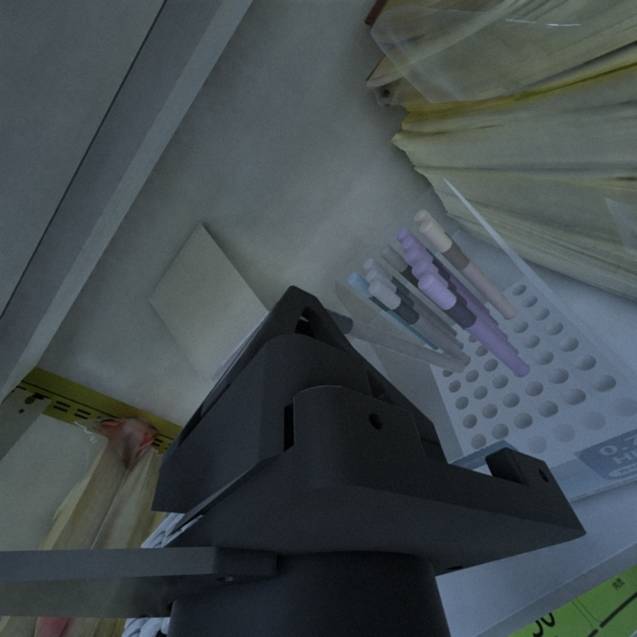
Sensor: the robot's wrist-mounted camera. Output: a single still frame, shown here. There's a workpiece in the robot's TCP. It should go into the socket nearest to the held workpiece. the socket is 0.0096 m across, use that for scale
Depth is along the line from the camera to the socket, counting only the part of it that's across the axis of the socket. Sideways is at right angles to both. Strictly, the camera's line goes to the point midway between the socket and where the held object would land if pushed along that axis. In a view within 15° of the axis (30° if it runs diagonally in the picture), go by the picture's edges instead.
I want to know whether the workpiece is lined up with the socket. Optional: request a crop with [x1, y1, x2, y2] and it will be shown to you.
[420, 320, 520, 420]
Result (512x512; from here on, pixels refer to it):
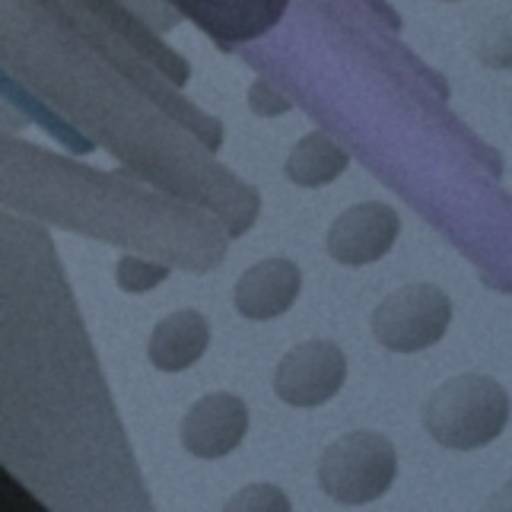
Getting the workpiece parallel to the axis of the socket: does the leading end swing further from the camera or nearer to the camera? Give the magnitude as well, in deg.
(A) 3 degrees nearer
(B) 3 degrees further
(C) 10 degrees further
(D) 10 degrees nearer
D
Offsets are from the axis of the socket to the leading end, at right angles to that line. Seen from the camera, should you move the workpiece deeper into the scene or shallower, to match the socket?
Shallower
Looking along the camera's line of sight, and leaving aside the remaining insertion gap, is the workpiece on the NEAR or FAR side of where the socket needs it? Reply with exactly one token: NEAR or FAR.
FAR
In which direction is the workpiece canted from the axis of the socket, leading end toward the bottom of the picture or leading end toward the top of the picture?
Up
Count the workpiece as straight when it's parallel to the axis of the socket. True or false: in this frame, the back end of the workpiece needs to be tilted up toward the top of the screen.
True
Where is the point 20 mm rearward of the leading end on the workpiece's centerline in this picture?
[110, 210]
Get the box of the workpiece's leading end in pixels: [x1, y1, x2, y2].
[173, 212, 234, 277]
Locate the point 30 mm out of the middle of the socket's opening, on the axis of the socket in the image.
[129, 178]
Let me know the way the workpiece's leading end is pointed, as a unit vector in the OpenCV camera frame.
[0.80, 0.29, 0.53]
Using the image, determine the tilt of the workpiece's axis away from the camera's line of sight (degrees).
33
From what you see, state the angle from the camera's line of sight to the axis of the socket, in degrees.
40
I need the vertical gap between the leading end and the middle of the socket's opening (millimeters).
10.8
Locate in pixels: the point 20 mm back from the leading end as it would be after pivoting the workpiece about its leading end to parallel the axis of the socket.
[111, 171]
